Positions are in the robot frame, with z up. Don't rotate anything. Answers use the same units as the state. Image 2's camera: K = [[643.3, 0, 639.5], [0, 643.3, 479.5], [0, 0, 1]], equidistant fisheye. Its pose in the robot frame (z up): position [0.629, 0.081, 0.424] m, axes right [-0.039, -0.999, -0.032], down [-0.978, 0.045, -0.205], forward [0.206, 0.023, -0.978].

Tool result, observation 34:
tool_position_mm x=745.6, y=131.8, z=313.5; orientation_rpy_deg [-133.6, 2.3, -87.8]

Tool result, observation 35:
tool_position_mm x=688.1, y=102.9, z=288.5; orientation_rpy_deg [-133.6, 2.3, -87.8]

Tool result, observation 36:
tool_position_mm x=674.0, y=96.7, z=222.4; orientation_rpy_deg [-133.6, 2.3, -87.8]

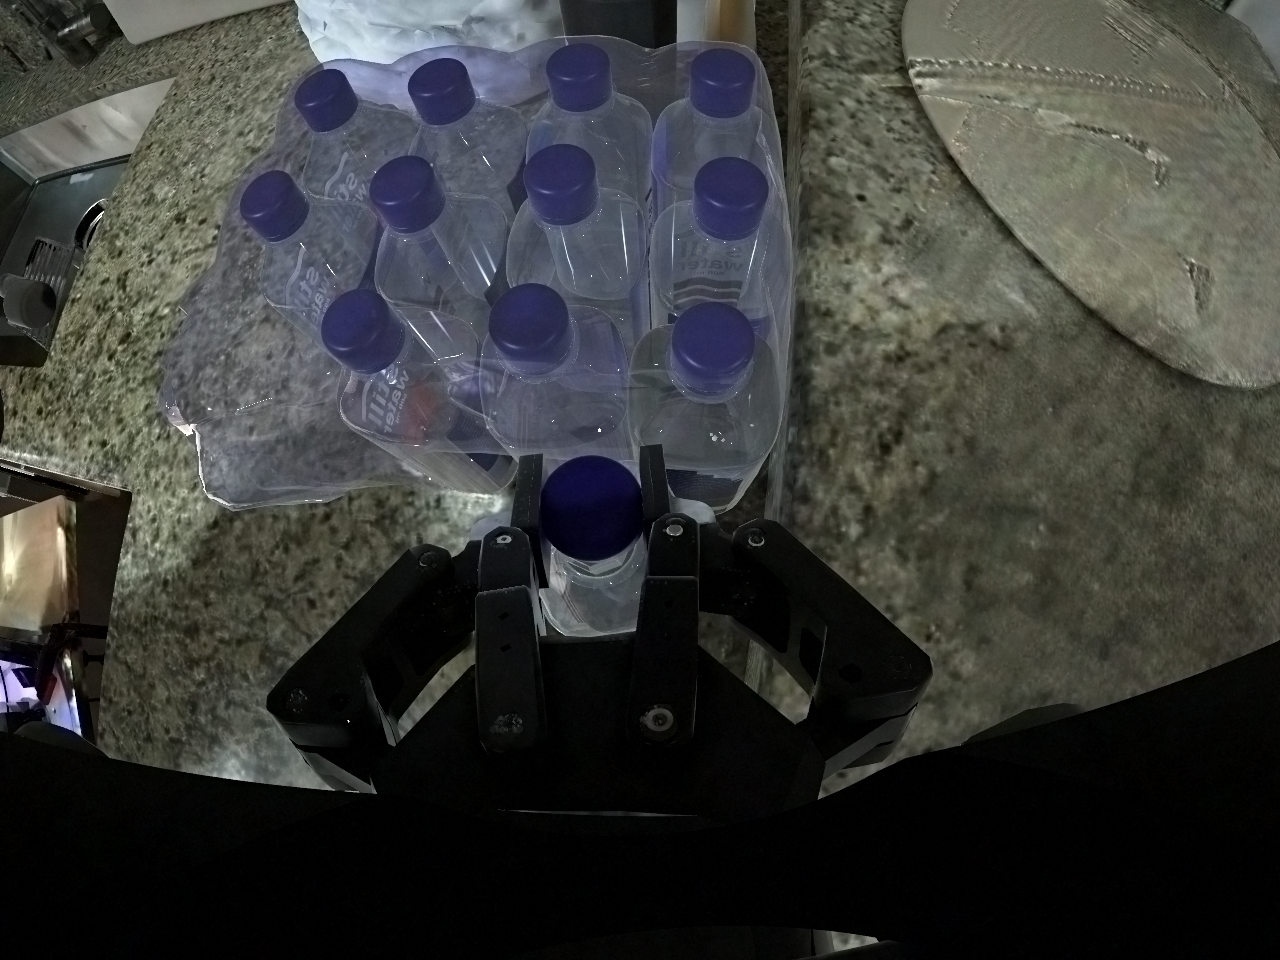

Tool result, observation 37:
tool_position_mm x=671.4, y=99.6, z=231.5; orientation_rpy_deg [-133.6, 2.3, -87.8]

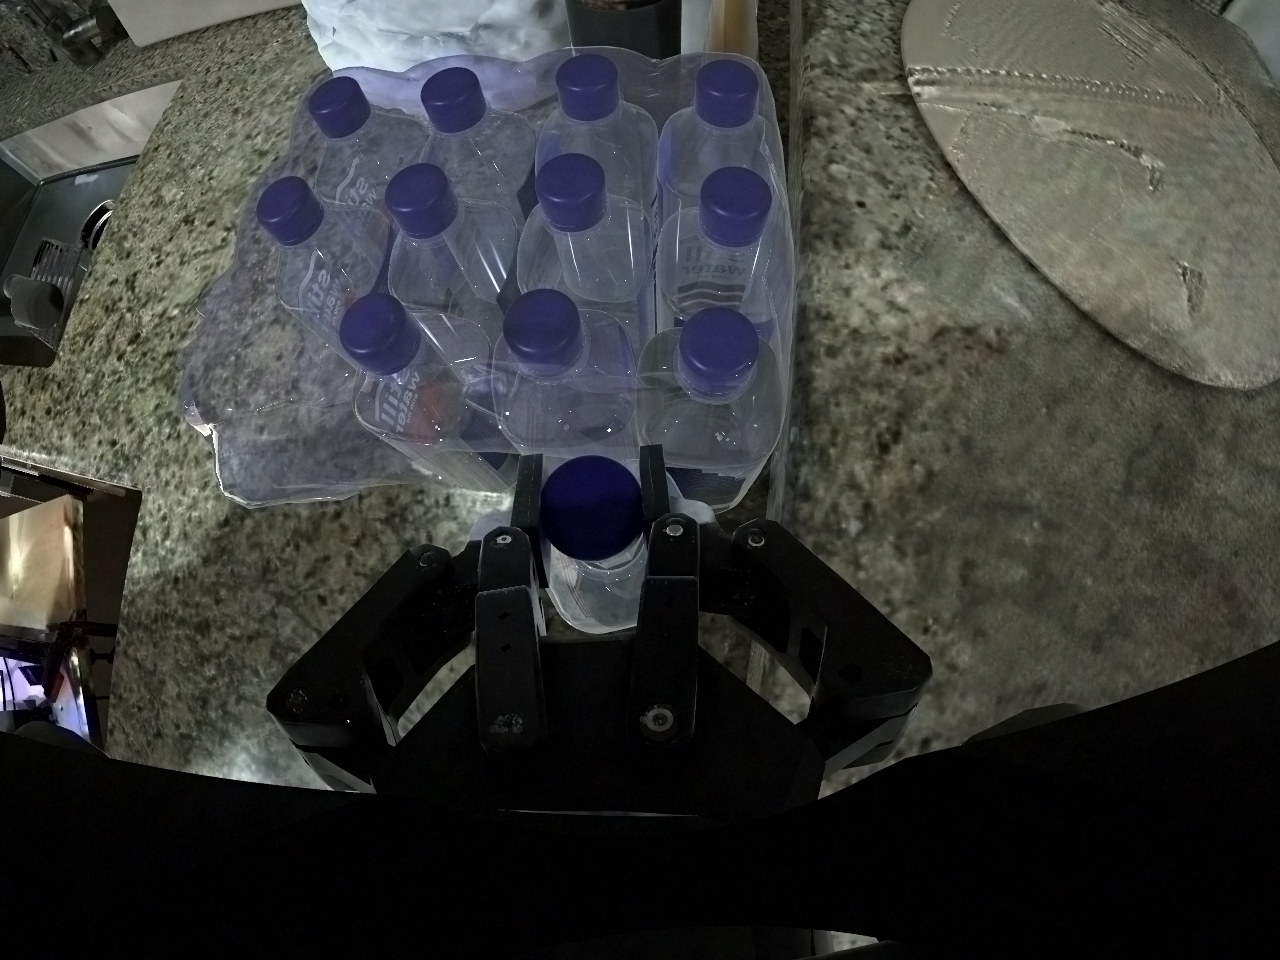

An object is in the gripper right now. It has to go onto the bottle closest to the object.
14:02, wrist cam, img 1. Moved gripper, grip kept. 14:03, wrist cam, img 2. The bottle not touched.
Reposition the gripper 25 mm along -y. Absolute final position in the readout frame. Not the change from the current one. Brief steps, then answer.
Now at x=671.4, y=99.6, z=231.5
Move by x=0.0, y=-25.0, z=0.0
x: 671.4 + 0.0 = 671.4
y: 99.6 - 25.0 = 74.6
z: 231.5 + 0.0 = 231.5
Answer: x=671.4, y=74.6, z=231.5

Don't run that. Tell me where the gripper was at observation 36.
x=674.0, y=96.7, z=222.4
